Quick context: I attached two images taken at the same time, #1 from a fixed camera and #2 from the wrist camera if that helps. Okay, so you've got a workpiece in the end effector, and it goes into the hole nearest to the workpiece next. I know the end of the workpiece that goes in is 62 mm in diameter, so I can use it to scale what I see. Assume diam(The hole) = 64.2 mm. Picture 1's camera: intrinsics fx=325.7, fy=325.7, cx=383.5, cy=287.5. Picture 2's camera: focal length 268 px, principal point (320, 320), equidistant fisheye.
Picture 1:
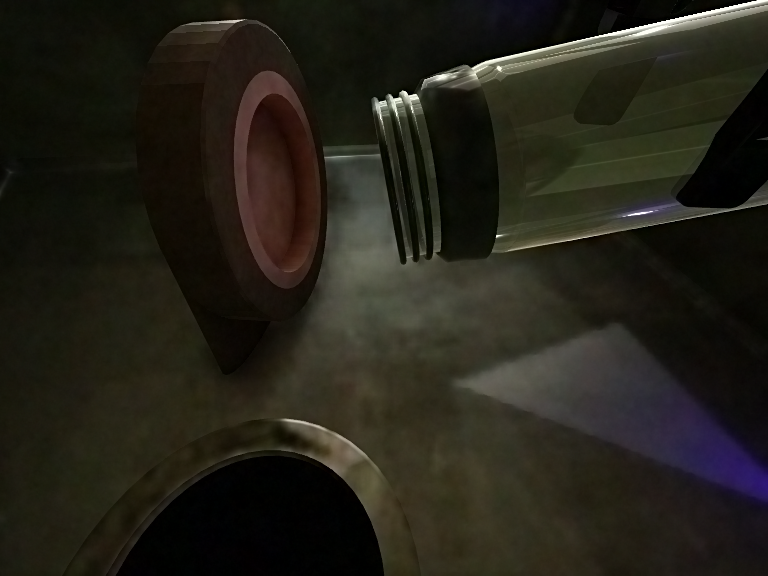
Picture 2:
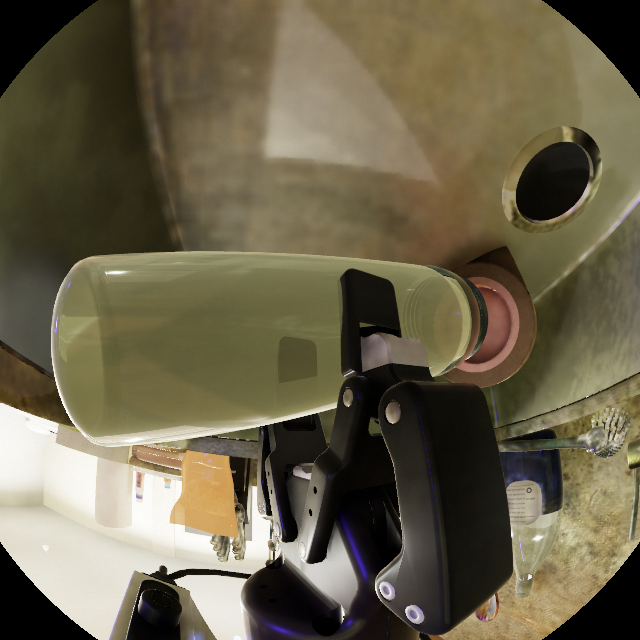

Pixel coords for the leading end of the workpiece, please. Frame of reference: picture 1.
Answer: (386, 187)

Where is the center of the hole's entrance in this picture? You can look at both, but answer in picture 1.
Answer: (290, 189)

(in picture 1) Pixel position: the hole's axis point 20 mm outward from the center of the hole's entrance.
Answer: (340, 189)

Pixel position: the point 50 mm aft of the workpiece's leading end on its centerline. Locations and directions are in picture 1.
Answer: (514, 161)

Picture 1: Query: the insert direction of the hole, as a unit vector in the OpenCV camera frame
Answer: [-0.99, -0.04, 0.11]

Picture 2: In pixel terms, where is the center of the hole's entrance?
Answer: (474, 323)

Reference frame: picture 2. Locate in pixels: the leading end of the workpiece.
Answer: (449, 318)

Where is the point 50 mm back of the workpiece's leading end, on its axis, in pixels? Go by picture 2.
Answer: (403, 323)

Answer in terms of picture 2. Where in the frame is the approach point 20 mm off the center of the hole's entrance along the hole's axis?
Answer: (465, 321)

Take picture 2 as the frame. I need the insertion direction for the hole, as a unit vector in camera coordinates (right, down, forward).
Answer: [0.78, 0.11, 0.61]

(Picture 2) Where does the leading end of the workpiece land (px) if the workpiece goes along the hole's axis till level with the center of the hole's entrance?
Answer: (467, 323)

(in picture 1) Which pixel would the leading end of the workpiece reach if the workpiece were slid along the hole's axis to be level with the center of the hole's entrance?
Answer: (296, 187)

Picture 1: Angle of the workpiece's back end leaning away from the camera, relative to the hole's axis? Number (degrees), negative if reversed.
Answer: +6

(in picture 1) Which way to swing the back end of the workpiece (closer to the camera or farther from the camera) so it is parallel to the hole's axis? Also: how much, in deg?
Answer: Closer, 6°

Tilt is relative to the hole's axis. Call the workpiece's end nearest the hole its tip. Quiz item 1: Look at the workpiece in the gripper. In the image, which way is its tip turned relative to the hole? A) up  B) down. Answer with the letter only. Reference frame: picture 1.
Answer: B

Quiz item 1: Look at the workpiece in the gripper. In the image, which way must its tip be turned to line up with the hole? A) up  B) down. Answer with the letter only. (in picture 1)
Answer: A

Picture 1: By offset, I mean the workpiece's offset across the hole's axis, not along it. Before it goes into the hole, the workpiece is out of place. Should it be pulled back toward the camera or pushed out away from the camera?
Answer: Pulled back

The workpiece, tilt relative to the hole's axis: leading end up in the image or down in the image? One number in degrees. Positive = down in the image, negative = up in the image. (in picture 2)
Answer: -12

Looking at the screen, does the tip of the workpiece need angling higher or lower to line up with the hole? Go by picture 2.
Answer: Lower

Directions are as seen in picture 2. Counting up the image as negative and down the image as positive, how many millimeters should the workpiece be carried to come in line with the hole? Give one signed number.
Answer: -2 mm

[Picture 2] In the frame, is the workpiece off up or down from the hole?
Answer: down
